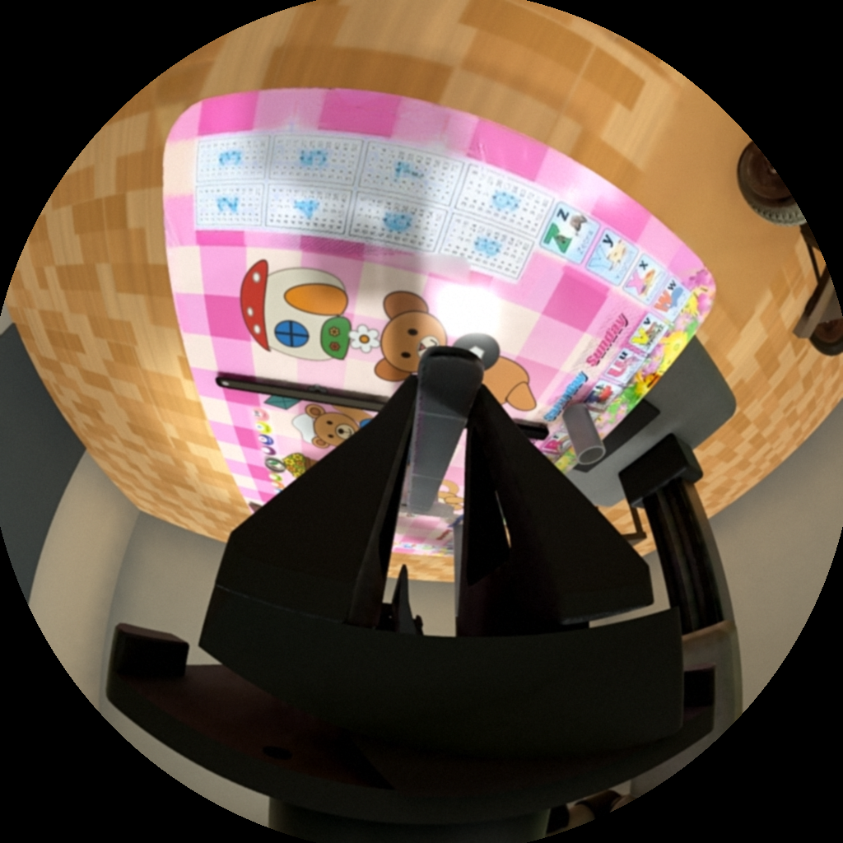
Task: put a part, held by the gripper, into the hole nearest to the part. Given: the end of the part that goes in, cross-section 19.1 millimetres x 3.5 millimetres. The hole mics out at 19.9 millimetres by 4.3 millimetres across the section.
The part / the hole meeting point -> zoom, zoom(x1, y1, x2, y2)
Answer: zoom(370, 450, 470, 550)
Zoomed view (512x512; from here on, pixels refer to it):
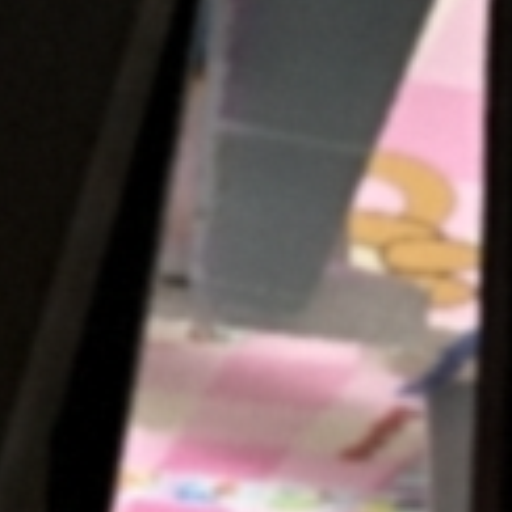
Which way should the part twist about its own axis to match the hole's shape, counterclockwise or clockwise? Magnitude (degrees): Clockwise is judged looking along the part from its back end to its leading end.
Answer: Counterclockwise, 5.3°
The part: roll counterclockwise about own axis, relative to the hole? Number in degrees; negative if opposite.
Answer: -5.3
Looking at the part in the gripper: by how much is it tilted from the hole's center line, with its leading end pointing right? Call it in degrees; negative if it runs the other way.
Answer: 8.0
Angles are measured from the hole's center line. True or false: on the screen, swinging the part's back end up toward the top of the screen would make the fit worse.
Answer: True
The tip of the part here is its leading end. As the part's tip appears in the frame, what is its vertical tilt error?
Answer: Tip tilted down
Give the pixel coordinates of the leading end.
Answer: (246, 303)
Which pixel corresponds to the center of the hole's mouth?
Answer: (218, 294)
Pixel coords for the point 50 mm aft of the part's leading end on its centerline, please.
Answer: (267, 213)
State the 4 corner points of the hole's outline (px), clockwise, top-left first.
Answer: (159, 272), (279, 289), (275, 315), (155, 298)
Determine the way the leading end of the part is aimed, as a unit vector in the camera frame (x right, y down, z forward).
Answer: [-0.07, 0.50, 0.86]
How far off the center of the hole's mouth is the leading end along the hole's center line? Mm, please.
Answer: Hard to tell when looking along the axis: about 0 to 23 mm. A side view would help.
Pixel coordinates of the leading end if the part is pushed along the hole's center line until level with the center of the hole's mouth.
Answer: (243, 302)
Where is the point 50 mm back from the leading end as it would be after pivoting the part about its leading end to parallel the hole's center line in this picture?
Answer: (325, 341)
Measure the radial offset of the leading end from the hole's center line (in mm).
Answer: 4.5 mm
